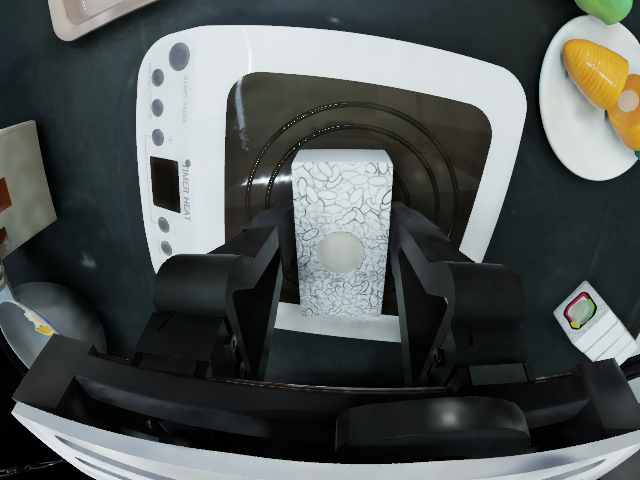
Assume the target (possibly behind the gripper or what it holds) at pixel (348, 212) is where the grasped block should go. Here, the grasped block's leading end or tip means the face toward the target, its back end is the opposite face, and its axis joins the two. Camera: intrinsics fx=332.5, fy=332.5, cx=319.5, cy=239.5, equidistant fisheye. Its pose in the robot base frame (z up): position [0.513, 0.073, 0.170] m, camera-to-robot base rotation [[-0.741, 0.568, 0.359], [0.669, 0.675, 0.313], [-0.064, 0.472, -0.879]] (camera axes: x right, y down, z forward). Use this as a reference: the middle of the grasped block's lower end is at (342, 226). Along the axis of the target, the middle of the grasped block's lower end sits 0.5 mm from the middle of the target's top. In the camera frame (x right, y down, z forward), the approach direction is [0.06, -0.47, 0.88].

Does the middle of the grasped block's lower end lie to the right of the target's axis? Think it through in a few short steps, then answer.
Leading end at (342, 226), target at (348, 212)
Gap along the axis ≈ 0.5 mm
Pushed straight on, it lands at (342, 226)
Its miss has a component of 6.7 px to the left
Scale that way ≈ 2.24 px/mm
Offset = 6.7 / 2.24 = 3.0 mm
=> No

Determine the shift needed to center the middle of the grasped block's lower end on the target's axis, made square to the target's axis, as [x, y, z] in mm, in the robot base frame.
[-6.6, -3.3, 0.0]

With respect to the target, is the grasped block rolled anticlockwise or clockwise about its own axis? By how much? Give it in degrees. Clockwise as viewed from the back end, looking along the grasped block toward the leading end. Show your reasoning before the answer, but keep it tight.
Across its leading end, its midline runs from (301, 226) to (382, 227)
Matched to the target, that would run from (301, 221) to (381, 232)
So it's rolled about 8° anticlockwise
=> Anticlockwise, 8°

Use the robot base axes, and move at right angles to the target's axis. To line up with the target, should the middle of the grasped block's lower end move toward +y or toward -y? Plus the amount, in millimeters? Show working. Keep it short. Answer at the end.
Move to the right ≈ 3.0 mm, along [-0.77, 0.64, 0.00]
Move away from the viewer ≈ -6.7 mm, along [0.64, 0.77, 0.00]
y: 3.0 × 0.64 + -6.7 × 0.77 = -3.2 mm
=> -y, 3.2 mm

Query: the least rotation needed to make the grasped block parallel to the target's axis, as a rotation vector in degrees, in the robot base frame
[0, 0, 0]

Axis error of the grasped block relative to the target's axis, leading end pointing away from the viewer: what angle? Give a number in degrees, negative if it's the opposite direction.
0

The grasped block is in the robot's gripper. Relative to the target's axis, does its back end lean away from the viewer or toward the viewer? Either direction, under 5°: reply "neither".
neither

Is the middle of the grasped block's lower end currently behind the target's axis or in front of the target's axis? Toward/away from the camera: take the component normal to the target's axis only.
Behind

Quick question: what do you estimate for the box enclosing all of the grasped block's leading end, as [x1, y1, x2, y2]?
[297, 149, 386, 290]

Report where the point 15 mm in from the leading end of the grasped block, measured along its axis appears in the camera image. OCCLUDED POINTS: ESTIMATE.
(342, 242)

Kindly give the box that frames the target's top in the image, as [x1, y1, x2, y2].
[197, 24, 536, 346]

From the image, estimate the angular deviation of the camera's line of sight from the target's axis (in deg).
23°

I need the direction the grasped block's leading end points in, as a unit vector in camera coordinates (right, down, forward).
[0.06, -0.47, 0.88]

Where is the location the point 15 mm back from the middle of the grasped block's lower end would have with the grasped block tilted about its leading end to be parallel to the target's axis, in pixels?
(341, 242)
